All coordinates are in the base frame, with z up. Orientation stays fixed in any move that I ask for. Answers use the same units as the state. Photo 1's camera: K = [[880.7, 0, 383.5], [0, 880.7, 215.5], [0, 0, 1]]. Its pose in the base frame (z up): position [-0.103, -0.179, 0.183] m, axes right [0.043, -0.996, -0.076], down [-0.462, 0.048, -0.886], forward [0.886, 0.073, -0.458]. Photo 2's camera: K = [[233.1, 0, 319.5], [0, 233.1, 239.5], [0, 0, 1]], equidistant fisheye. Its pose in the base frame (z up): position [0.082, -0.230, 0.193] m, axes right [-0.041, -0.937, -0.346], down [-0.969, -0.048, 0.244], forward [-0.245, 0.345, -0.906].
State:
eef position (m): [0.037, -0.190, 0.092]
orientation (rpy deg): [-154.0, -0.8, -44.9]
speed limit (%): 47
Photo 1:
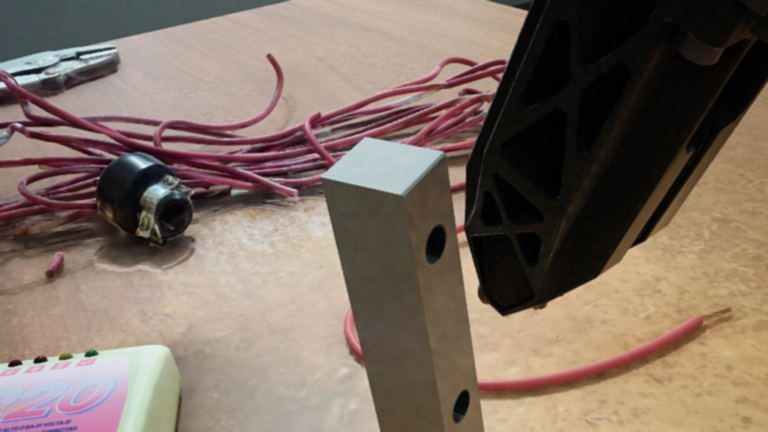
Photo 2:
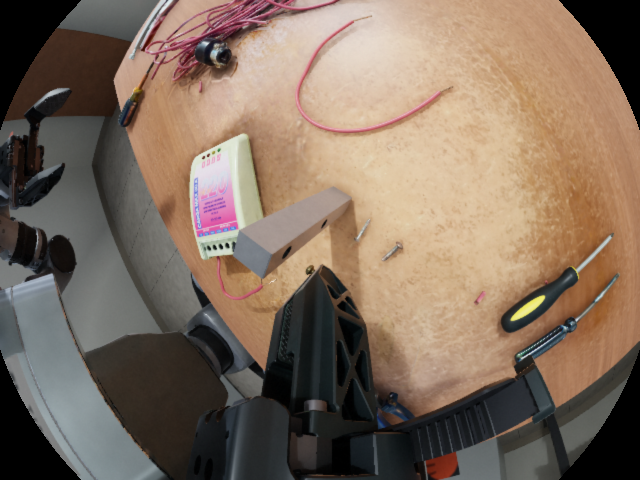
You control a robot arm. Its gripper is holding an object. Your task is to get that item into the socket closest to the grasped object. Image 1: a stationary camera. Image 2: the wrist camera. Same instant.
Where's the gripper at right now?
[0.037, -0.190, 0.092]
